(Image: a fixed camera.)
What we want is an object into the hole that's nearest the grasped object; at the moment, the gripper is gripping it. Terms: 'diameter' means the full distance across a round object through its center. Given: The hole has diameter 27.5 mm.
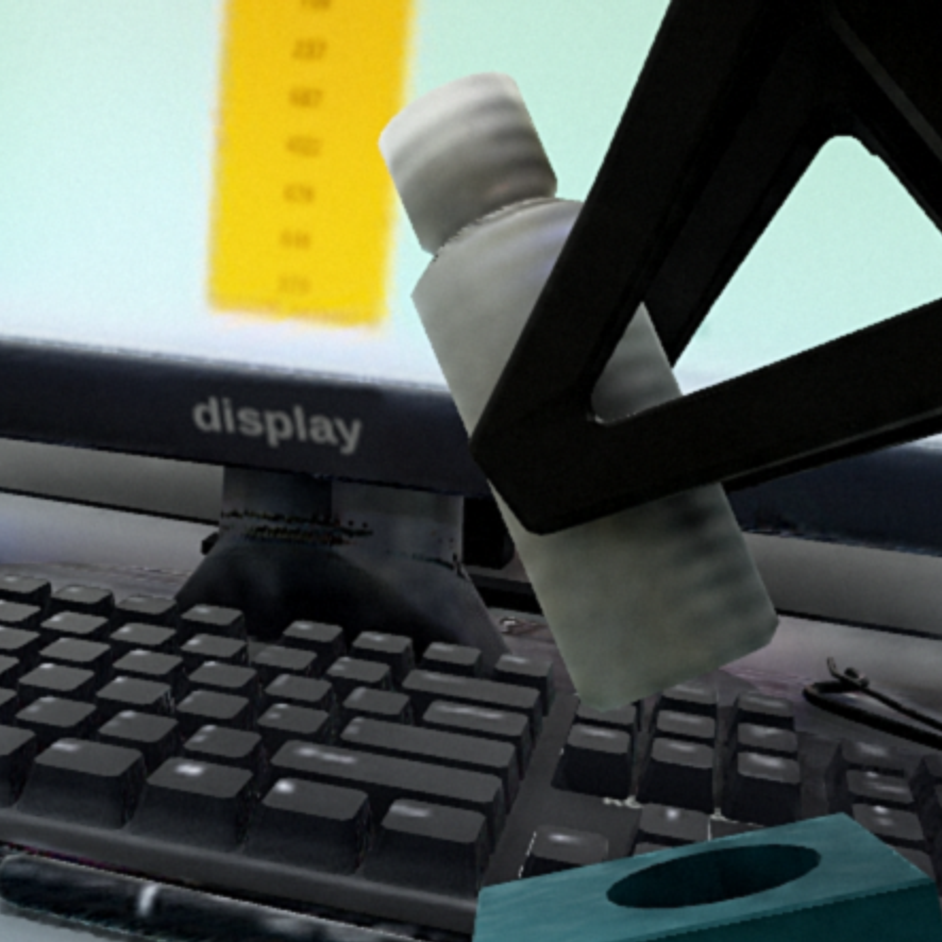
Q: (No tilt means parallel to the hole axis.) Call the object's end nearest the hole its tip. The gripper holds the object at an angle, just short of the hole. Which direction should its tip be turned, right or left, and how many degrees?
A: Left, 10 degrees
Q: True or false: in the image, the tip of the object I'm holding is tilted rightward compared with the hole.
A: True
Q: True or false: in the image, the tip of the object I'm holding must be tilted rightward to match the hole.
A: False
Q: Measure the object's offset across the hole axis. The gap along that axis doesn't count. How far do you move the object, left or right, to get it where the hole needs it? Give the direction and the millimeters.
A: 2 mm left
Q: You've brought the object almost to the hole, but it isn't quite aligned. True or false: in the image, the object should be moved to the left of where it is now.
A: True
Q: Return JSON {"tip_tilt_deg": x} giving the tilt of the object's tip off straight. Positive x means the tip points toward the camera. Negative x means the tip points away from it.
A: {"tip_tilt_deg": 3}
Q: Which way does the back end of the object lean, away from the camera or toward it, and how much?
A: Away from the camera, 3 degrees.
